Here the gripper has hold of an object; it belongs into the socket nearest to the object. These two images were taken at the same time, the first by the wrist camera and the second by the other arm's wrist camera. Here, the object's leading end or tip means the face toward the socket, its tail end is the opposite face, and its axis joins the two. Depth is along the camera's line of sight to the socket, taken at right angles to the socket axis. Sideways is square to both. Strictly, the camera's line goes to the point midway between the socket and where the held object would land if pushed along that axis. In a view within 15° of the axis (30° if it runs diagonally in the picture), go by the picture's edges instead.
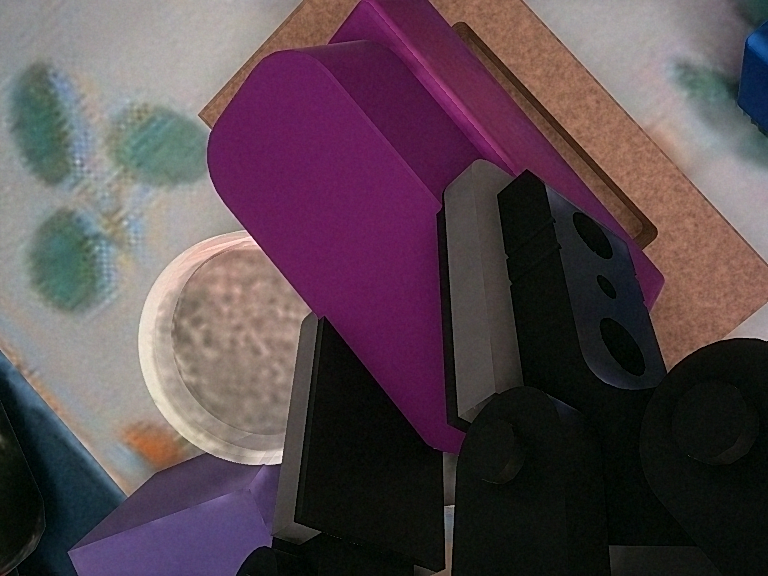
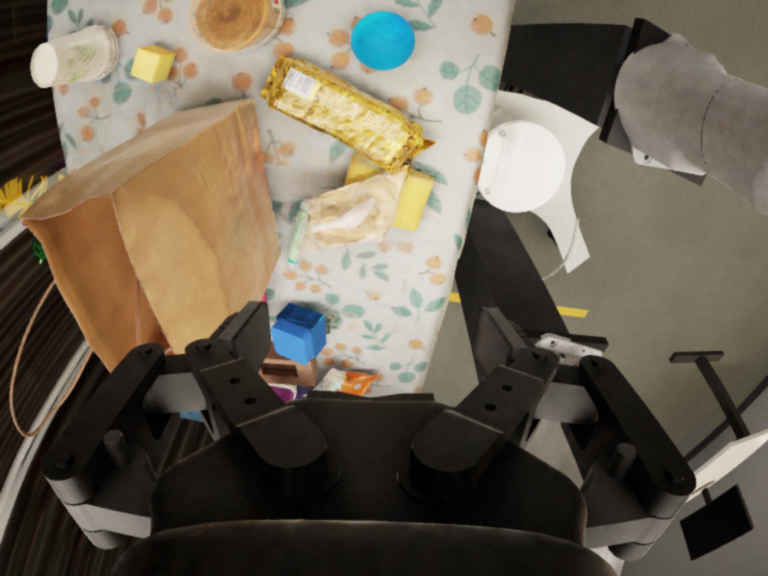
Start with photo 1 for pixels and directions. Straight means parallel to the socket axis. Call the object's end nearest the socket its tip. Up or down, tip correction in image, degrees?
Down 12°

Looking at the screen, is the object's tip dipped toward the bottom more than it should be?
No

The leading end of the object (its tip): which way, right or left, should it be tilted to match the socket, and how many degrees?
Left, 20°

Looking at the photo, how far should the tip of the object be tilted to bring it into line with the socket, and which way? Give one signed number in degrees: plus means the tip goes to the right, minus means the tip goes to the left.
-20°

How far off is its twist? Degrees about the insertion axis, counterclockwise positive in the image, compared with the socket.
-2

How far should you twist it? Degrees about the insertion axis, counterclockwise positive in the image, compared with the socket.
+2

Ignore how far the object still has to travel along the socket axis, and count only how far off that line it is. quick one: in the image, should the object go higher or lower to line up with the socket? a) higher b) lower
a

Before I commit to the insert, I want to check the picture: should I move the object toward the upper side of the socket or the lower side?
Move it toward the upper side in the picture.

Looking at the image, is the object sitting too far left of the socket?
Yes

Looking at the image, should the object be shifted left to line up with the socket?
No

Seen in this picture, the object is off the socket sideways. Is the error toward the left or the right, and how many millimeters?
Toward the left, 5.3 mm
